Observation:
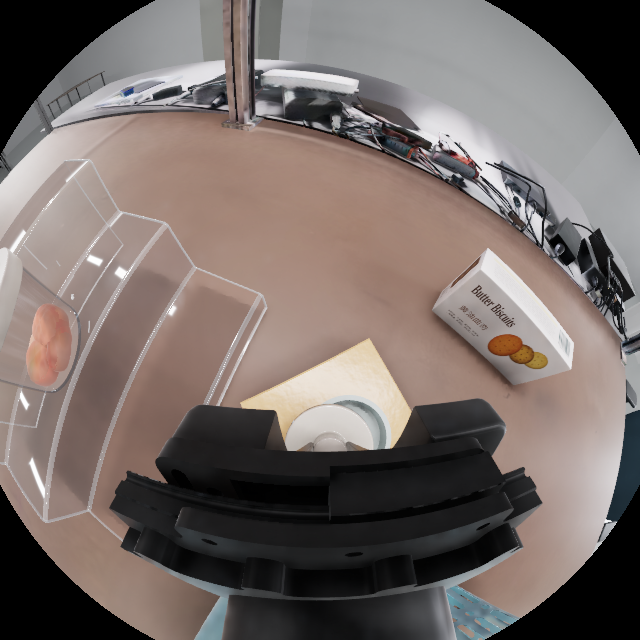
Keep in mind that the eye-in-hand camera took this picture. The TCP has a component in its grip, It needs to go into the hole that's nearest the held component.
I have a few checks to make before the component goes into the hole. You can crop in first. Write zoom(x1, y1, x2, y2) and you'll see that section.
zoom(240, 330, 460, 550)
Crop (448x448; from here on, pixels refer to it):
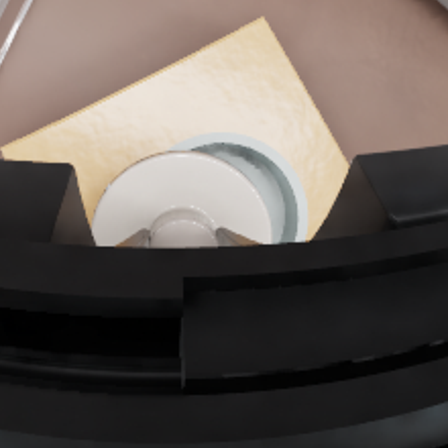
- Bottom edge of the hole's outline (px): [221, 298]
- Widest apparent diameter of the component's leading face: 180 px
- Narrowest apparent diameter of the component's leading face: 169 px
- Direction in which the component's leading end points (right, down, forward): [0.01, 0.34, 0.94]

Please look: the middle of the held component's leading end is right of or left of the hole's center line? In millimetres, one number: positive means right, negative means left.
-19.9
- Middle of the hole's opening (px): [221, 222]
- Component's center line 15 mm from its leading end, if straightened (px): [188, 243]
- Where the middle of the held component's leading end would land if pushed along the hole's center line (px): [171, 229]

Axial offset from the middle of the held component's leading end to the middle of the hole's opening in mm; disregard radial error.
Hard to tell from nearly end-on: probably 16 to 37 mm. A look from the side would help.

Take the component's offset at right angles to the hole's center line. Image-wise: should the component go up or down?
Up

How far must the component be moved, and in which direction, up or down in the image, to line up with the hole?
2.2 mm up
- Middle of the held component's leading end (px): [181, 237]

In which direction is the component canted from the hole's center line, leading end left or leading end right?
Right
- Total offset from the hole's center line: 20.0 mm
